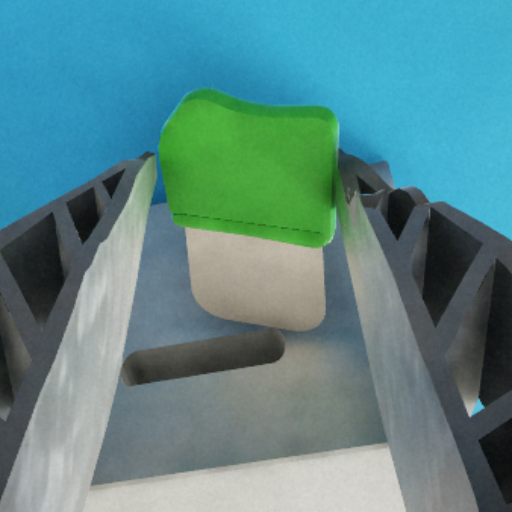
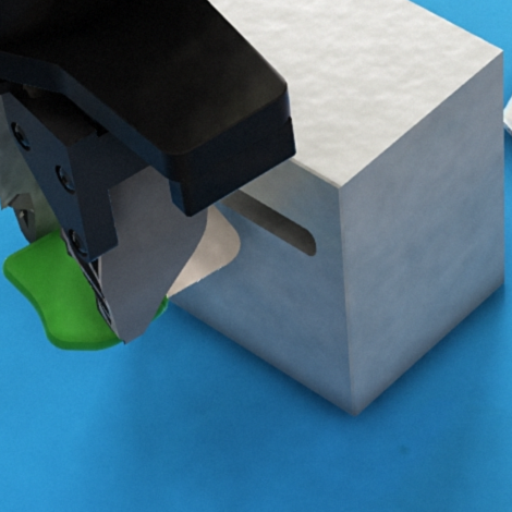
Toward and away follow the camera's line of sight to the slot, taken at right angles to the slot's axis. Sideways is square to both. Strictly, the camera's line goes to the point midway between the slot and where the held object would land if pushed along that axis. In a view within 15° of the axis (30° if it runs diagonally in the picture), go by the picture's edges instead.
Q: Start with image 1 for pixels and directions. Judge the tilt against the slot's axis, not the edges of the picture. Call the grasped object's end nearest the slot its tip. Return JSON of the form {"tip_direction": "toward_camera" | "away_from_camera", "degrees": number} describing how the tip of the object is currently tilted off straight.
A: {"tip_direction": "away_from_camera", "degrees": 3}
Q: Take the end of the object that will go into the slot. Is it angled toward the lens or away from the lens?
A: Away from the lens
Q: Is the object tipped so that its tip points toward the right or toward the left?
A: Its tip points toward the left.
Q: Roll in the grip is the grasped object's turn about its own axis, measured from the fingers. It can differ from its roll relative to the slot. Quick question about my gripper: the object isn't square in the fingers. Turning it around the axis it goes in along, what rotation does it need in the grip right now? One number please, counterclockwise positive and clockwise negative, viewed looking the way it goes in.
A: 16°
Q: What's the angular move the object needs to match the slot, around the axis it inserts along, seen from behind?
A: 16 degrees counterclockwise
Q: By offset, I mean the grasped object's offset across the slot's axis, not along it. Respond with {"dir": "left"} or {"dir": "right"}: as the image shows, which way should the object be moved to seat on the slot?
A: {"dir": "left"}
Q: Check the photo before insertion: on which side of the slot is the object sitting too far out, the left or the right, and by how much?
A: The right, 11.7 mm
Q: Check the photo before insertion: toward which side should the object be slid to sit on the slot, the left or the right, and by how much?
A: The left, 11.7 mm
